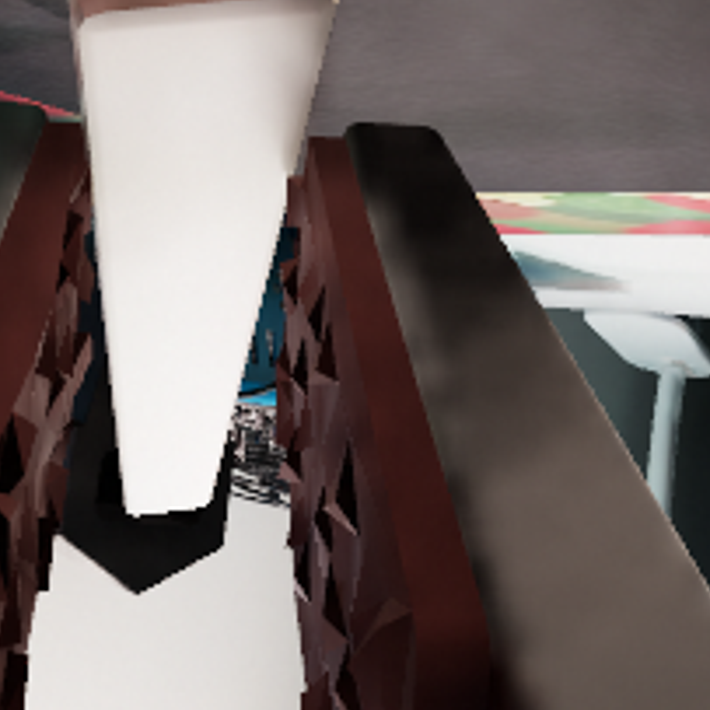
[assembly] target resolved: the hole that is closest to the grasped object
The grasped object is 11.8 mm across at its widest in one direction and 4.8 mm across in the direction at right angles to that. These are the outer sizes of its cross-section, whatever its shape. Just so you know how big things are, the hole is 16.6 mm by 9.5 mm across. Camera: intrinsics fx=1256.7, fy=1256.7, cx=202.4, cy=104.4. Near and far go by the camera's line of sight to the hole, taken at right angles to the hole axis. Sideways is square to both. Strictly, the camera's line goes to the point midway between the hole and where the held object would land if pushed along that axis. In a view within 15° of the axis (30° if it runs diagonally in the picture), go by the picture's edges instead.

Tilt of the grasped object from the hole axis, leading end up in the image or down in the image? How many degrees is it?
down, 9°
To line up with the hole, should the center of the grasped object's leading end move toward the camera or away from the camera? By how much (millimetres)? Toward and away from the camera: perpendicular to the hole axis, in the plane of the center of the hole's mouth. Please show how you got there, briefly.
Leading end at (166, 494), hole at (152, 488)
Gap along the axis ≈ 4.3 mm
Pushed straight in, it lands at (154, 490)
Its miss has a component of 2.8 px away from the camera
Scale that way ≈ 6.4 px/mm
Offset = 2.8 / 6.4 = 0.4 mm
Final answer: toward, 0.4 mm
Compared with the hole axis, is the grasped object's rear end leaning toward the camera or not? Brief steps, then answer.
Leading end at (166, 494)
50 mm back along its center line: (172, 412)
If it were straight, that would be at (362, 562)
The difference has a component of 195.4 px toward the camera
At about 8.5 px/mm, that's 195.4 / 8.5 = 23.0 mm
Its rear end leans asin(23.0 / 50) = 27° that way, so its leading end points away from the camera
Final answer: yes
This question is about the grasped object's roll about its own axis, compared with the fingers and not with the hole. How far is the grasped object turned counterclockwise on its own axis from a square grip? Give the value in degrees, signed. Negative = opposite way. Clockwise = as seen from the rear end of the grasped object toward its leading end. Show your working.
Across its leading end, its midline runs from (124, 499) to (208, 489)
Square in the fingers, that would run from (124, 492) to (209, 496)
So it's rolled about 10° counterclockwise
Final answer: 10
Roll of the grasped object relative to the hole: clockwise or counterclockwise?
counterclockwise
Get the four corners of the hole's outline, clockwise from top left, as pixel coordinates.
(102, 449), (208, 459), (199, 527), (93, 519)
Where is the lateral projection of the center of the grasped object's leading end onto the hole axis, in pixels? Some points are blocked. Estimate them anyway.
(164, 493)
